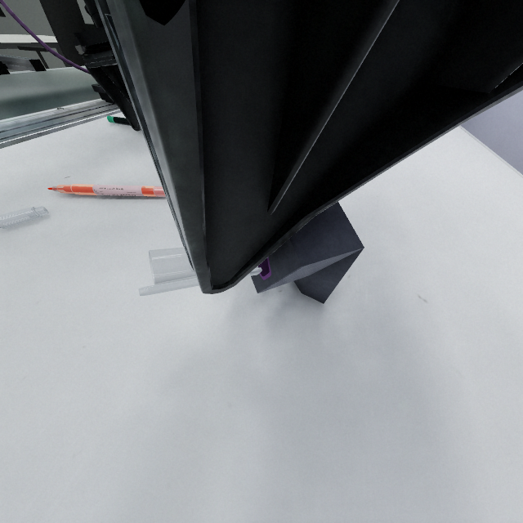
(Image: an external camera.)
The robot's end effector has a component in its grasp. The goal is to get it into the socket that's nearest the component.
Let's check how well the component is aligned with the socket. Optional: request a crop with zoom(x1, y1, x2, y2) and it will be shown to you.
zoom(100, 120, 330, 350)
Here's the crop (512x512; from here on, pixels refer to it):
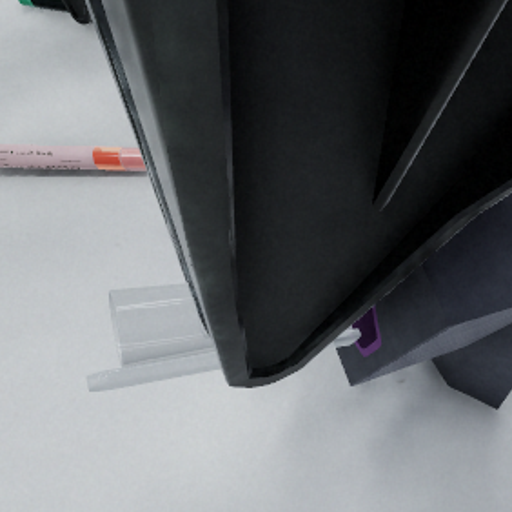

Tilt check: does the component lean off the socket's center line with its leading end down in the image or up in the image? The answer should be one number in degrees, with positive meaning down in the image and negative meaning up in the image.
4

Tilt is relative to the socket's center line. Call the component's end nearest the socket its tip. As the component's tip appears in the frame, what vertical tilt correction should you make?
Tip tilted up

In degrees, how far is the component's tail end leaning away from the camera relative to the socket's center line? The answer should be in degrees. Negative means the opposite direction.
-3

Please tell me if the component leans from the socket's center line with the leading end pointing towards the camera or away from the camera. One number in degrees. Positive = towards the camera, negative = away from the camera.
-3

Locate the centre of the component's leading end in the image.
(343, 306)

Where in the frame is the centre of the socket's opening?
(353, 303)

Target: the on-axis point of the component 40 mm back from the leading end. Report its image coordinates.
(113, 341)

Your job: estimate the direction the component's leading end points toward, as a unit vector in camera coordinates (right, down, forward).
[0.81, -0.14, 0.56]

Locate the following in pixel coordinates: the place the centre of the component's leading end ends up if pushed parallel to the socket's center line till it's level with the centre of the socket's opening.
(351, 304)
